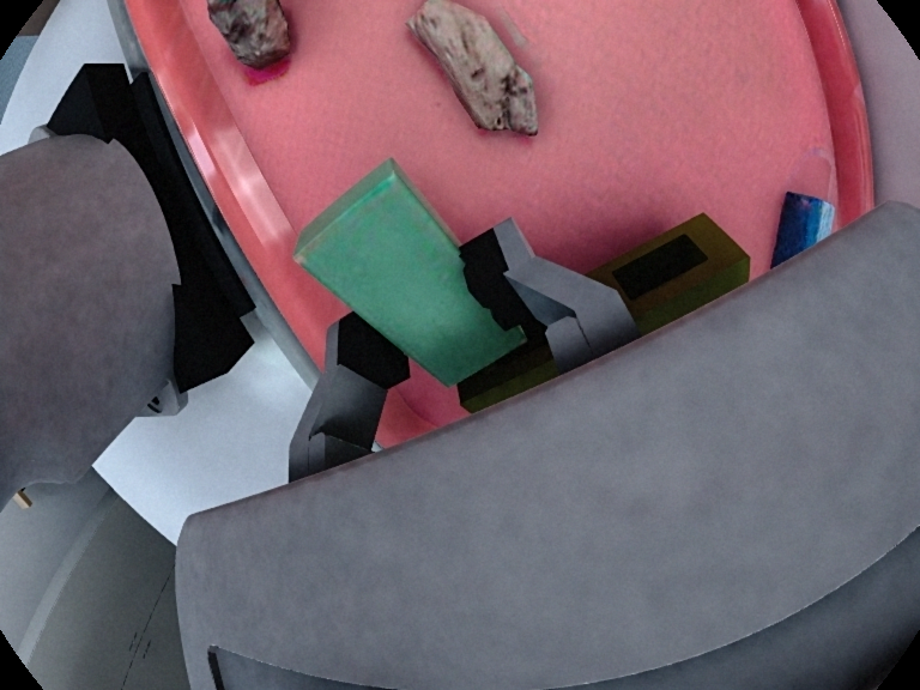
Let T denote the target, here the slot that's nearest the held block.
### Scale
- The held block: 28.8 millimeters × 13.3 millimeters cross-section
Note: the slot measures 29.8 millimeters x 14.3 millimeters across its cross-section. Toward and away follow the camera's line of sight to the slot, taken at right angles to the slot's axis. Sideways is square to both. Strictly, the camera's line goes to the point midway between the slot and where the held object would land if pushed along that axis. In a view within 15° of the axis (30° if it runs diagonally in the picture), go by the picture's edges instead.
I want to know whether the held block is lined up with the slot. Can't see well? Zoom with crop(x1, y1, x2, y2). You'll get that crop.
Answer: crop(260, 160, 580, 480)
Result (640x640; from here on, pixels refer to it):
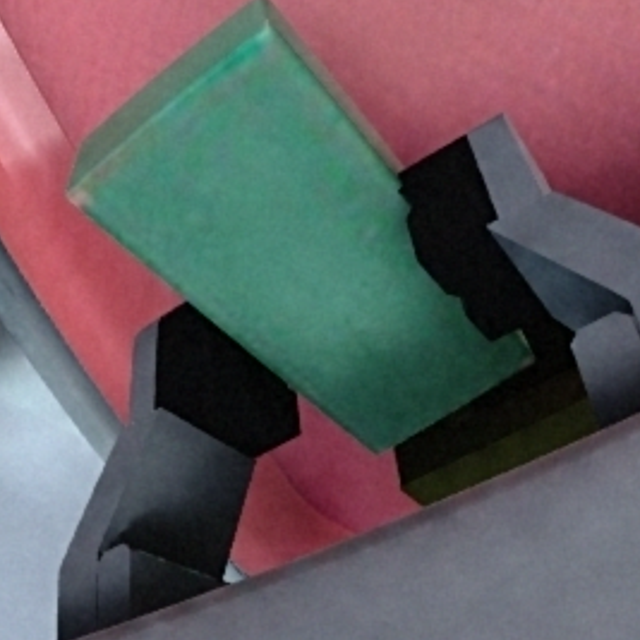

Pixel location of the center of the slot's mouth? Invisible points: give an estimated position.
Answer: (519, 355)

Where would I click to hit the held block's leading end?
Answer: (444, 381)

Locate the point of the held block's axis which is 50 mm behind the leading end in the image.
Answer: (231, 159)

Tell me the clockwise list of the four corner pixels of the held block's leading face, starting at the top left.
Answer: (361, 397), (509, 305), (538, 363), (377, 459)

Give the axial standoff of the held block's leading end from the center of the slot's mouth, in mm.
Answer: 7.5 mm

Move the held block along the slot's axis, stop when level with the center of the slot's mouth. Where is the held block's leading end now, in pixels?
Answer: (466, 404)

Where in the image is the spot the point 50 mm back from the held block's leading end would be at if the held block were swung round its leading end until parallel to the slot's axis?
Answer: (231, 161)

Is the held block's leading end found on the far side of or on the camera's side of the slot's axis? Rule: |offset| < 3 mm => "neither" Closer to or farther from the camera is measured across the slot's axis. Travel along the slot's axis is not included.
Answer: neither

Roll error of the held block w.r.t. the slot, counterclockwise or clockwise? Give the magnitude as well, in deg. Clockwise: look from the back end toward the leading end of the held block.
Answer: Counterclockwise, 5°

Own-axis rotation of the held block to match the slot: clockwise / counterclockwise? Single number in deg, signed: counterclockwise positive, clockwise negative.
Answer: -5

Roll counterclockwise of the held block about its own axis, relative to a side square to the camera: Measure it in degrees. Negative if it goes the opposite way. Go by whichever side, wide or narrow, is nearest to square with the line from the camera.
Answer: -17

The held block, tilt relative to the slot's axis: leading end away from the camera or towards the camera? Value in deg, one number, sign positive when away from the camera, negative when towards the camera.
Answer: -1

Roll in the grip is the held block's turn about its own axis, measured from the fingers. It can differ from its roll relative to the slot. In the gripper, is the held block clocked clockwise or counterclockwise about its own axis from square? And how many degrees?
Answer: Counterclockwise, 7°
